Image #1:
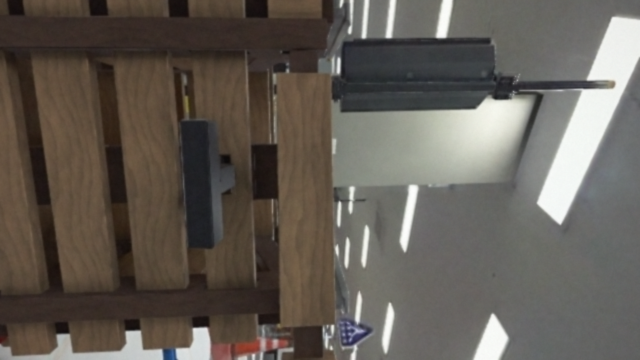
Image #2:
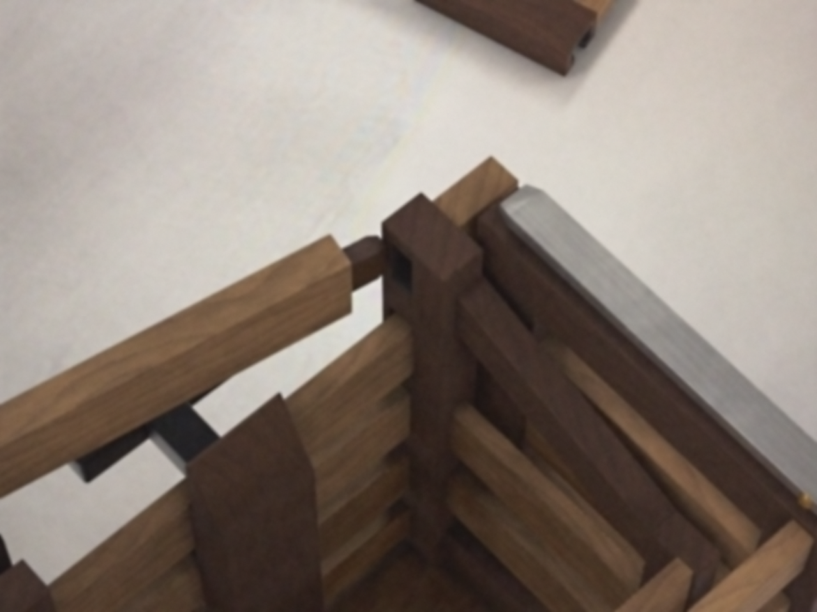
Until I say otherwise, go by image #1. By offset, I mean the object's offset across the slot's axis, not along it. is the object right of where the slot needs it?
yes
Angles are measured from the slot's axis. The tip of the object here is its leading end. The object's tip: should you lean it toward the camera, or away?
toward
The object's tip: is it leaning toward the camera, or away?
away
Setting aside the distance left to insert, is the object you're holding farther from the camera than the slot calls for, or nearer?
Nearer
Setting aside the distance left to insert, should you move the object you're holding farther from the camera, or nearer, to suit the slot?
Farther
